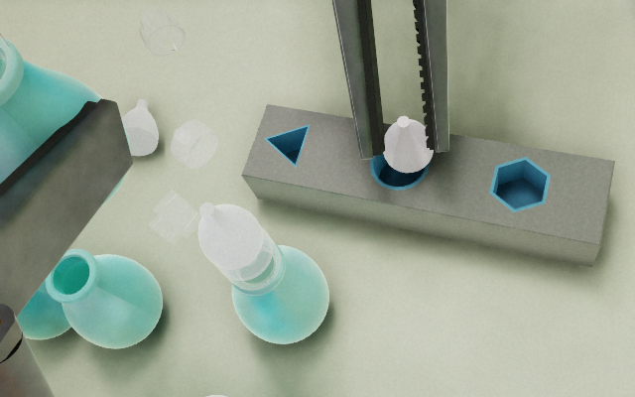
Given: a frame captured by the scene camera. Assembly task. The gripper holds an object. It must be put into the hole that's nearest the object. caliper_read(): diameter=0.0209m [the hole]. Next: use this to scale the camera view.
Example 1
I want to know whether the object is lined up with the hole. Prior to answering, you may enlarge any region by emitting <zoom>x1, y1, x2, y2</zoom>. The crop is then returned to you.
<zoom>310, 70, 460, 220</zoom>
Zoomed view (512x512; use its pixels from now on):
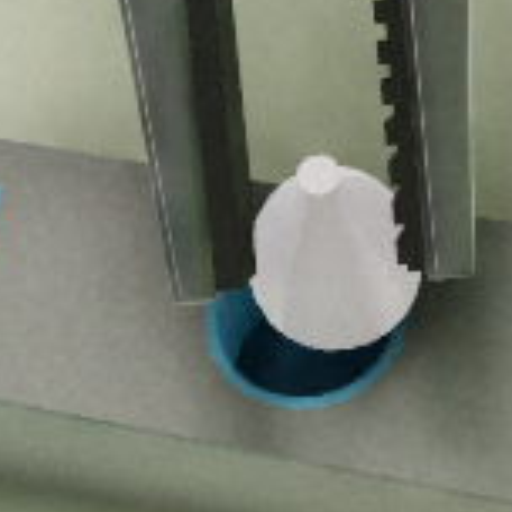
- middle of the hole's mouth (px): (305, 315)
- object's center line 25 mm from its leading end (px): (318, 180)
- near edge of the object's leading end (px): (353, 349)
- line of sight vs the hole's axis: 27.2°
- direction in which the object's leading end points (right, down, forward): [0.19, 0.33, 0.92]
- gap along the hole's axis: 2.8 mm
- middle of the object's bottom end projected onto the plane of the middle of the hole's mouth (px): (338, 283)
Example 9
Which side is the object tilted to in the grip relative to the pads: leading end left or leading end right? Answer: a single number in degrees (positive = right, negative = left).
-1.4
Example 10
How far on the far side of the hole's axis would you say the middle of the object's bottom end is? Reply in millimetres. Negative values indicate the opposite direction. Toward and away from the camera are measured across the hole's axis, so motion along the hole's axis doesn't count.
3.1
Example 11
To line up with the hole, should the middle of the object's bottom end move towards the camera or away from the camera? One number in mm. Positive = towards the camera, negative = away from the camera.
3.1
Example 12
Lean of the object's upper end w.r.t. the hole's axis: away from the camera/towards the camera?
towards
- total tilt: 4.5°
